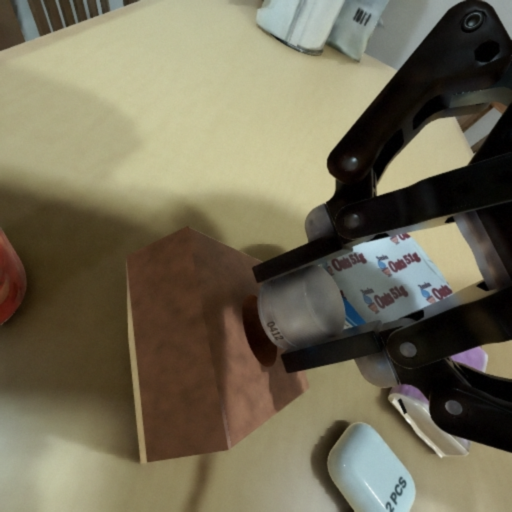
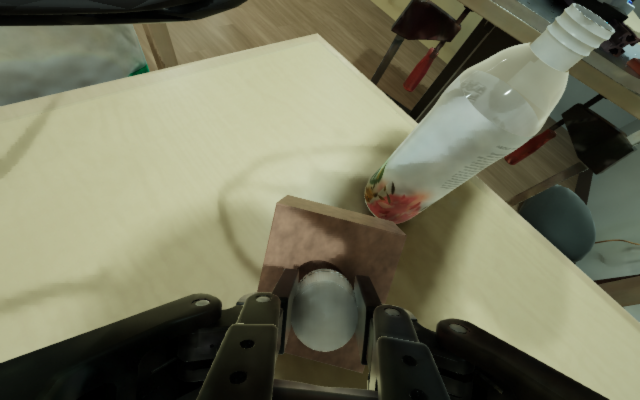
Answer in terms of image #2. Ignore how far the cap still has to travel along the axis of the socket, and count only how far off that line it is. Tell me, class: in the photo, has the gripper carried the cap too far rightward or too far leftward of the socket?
It has carried it too far rightward.
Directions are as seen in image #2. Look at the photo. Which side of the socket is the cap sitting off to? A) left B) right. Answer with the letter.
B
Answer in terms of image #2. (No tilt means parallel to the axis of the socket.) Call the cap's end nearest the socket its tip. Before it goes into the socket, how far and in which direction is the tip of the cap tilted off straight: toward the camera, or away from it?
16.7° away from the camera
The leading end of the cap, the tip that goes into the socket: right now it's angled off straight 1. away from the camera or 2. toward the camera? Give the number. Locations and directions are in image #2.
1
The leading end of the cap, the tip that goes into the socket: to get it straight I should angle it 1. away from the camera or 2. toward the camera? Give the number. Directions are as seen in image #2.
2
